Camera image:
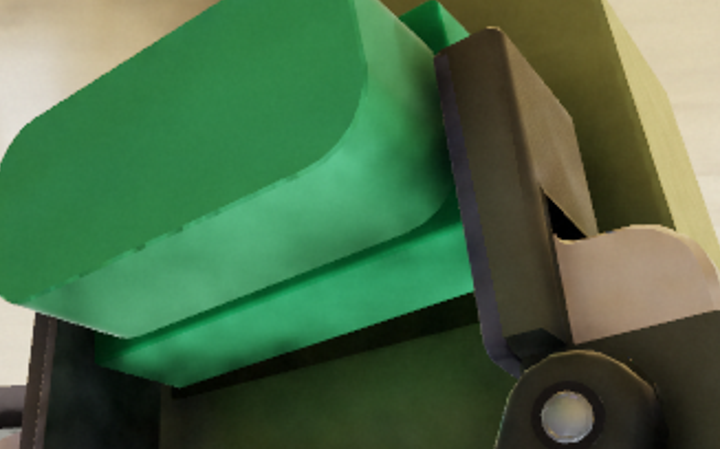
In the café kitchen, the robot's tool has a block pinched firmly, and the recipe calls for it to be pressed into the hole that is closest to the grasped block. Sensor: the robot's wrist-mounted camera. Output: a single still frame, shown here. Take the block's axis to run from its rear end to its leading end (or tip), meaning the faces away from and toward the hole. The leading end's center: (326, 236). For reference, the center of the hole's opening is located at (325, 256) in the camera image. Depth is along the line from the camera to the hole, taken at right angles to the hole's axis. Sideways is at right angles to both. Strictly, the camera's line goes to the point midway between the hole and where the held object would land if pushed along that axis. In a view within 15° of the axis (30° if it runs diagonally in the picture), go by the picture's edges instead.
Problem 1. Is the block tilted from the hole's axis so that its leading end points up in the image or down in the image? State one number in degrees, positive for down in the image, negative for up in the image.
-1
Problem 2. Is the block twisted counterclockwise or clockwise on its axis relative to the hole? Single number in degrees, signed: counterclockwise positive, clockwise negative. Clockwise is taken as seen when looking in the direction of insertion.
2
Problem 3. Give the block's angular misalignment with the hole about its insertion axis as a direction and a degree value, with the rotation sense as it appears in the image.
anticlockwise 2 deg
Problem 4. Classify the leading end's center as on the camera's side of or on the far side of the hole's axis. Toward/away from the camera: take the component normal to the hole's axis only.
camera's side
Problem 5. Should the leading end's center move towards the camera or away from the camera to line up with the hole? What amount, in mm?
1.7 mm away
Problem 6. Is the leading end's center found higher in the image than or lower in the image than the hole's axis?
higher
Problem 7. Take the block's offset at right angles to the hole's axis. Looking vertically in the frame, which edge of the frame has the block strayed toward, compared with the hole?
The top edge
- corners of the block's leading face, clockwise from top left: (167, 218), (498, 60), (559, 263), (176, 389)
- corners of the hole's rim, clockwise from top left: (168, 225), (504, 89), (555, 303), (170, 401)
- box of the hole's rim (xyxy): [168, 89, 555, 401]
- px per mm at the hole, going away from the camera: 5.2
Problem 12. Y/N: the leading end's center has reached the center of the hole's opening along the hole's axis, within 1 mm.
no
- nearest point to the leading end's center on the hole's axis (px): (309, 248)
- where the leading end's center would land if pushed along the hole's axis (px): (341, 245)
